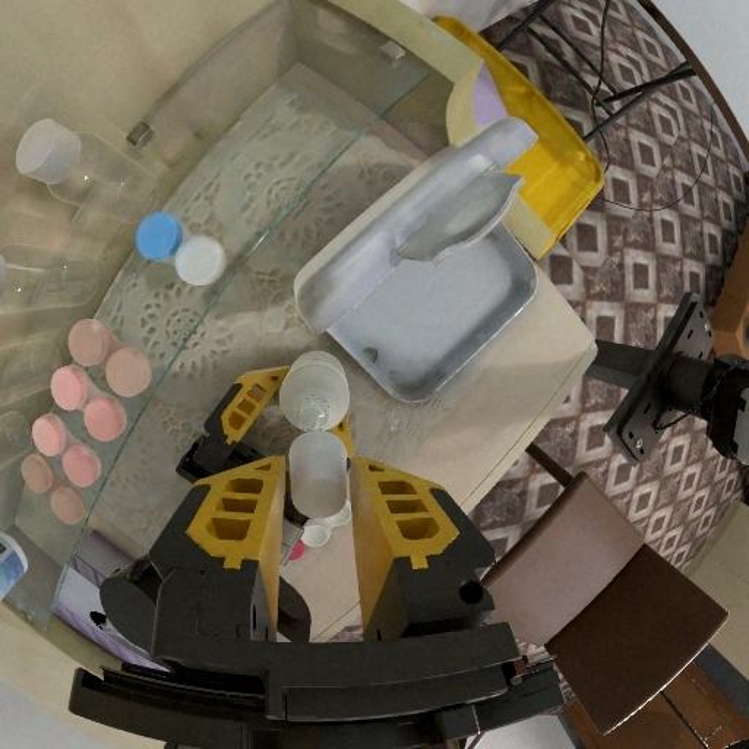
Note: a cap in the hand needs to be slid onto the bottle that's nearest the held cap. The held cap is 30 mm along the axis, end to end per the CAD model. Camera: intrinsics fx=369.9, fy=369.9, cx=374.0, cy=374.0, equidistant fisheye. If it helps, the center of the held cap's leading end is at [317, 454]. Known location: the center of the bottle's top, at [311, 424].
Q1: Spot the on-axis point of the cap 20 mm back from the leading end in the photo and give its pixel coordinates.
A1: [318, 483]

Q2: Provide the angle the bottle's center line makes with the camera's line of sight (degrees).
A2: 19

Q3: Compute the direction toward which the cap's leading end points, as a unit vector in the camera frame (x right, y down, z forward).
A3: [-0.15, -0.35, 0.92]

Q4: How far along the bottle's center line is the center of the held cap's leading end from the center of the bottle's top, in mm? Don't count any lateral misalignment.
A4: 26.8 mm

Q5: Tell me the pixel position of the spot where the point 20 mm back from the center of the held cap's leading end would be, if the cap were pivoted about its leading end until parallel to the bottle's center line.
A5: [317, 475]

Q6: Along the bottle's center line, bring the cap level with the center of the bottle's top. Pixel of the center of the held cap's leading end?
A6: [318, 433]

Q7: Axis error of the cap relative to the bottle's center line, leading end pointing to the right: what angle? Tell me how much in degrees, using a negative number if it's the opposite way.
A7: -1

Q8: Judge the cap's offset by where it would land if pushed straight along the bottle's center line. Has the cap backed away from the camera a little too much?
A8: Yes

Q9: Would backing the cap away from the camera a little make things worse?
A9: Yes

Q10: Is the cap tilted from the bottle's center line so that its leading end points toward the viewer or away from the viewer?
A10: Toward

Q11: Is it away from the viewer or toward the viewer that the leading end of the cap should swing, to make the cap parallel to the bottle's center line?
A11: Away
